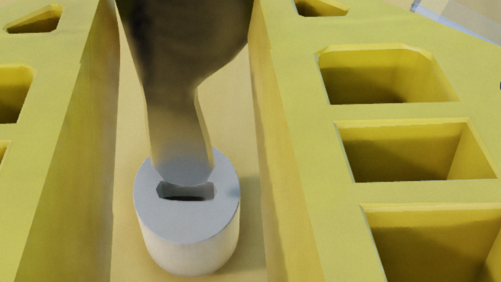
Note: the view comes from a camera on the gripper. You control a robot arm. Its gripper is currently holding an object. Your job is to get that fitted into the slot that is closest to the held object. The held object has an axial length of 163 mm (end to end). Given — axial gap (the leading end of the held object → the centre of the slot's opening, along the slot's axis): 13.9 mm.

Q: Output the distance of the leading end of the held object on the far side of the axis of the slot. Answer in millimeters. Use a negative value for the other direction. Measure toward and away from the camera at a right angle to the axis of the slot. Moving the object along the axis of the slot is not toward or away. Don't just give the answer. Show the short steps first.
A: Leading end at (185, 180), slot at (186, 190)
Gap along the axis ≈ 13.9 mm
Pushed straight in, it lands at (187, 198)
Its miss has a component of 8.2 px to the near side
Scale that way ≈ 3.82 px/mm
Offset = 8.2 / 3.82 = 2.1 mm
=> -2.1
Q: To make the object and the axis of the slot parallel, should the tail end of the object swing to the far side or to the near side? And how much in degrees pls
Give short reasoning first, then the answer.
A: If it were straight, the object would be seen about 19° from end-on
It's seen about 10° from end-on
Its tail end leans 19 - 10 = 9° to the near side, so its leading end points to the far side
=> 9° to the far side
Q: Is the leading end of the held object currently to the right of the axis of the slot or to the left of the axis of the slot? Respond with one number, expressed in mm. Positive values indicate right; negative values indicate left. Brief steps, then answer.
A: Leading end at (185, 180), slot at (186, 190)
Gap along the axis ≈ 13.9 mm
Pushed straight in, it lands at (187, 198)
Its miss has a component of 0.3 px right
Scale that way ≈ 3.96 px/mm
Offset = 0.3 / 3.96 = 0.1 mm
=> 0.1
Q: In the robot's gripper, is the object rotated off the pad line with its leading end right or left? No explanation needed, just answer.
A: left
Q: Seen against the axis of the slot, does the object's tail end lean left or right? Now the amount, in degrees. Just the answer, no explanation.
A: 1° right
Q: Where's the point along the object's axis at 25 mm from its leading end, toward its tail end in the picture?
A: (184, 160)
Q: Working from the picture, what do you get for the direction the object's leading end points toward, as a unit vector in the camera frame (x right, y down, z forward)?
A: [-0.02, 0.34, 0.94]
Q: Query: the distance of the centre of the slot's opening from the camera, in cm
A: 24.0 cm
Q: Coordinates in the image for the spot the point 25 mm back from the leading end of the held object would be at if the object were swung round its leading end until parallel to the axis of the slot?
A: (181, 142)
